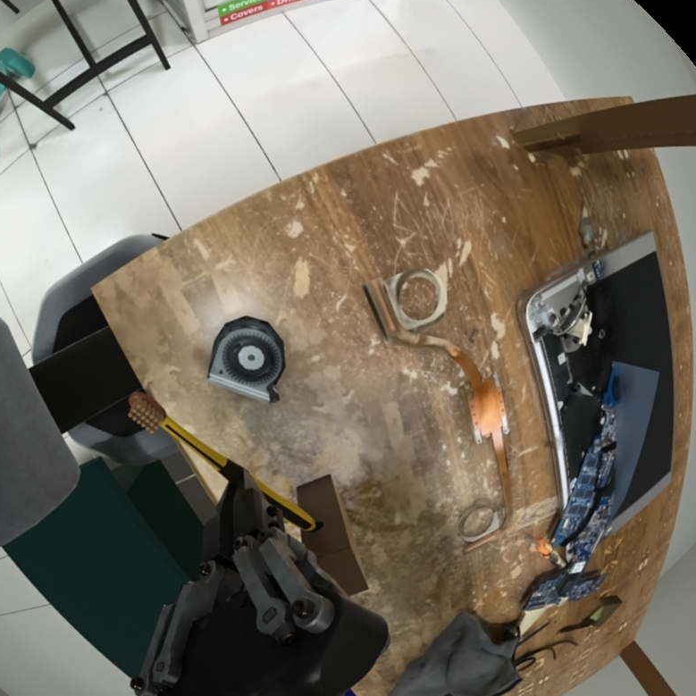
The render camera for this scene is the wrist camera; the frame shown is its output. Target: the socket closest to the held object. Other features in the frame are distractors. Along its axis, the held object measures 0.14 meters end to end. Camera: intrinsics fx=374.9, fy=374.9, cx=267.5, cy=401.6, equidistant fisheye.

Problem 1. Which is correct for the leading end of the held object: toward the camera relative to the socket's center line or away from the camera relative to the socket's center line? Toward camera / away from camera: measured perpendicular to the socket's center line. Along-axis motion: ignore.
toward

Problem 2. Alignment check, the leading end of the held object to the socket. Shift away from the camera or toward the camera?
away

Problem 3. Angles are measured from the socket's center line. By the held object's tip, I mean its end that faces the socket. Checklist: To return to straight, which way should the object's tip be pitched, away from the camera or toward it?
The tip should be pitched 13° toward the camera.

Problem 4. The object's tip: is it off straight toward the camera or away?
Away, by 13°.

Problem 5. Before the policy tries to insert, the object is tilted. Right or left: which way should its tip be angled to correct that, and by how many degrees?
Left, 21 degrees

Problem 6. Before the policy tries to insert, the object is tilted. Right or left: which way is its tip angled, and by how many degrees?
Right, 21 degrees
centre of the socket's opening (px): (314, 526)
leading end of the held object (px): (313, 527)
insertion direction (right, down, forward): [0.41, 0.88, 0.25]
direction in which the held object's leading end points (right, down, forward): [0.67, 0.60, 0.44]
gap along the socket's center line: 3 mm
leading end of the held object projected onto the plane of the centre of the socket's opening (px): (314, 531)
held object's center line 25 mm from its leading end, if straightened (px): (298, 498)
